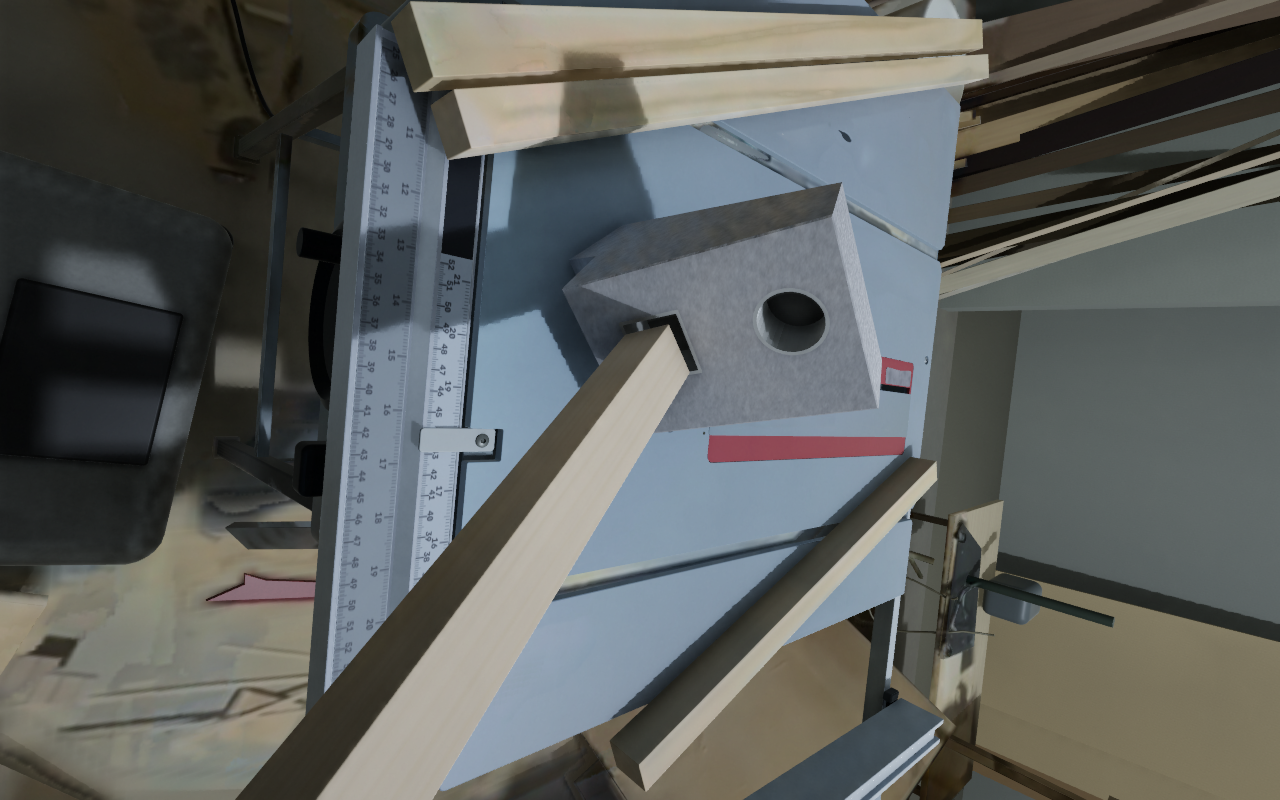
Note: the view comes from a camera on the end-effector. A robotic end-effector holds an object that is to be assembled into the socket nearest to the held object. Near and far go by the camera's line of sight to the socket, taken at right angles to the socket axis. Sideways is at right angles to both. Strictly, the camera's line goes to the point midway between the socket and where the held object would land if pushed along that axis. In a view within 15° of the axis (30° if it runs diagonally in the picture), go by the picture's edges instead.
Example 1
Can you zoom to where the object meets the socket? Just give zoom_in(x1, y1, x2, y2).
zoom_in(550, 260, 770, 480)
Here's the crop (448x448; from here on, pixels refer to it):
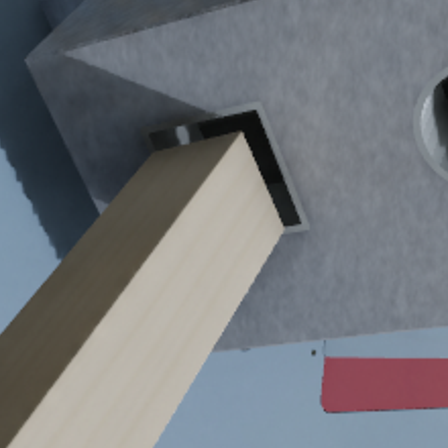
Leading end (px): (218, 190)
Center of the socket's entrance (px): (224, 178)
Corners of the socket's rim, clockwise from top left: (147, 133), (256, 109), (302, 224), (196, 241)
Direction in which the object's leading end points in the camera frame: [0.38, -0.56, 0.74]
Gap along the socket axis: 2.1 mm
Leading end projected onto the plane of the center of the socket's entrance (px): (221, 185)

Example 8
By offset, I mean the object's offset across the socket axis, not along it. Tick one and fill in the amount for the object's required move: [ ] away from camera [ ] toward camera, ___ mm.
Toward camera, 2.1 mm

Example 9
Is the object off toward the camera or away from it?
away

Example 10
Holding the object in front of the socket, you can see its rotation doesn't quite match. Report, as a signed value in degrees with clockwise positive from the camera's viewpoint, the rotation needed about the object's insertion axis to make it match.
+2.3 degrees

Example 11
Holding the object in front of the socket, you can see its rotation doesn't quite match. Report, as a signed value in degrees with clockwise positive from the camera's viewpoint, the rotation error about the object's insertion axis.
-2.3 degrees

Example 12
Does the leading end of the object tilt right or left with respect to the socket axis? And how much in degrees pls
2.0° right

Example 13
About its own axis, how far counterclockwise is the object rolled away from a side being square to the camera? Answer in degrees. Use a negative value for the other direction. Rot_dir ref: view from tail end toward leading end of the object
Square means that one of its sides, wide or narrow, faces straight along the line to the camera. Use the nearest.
-35.8
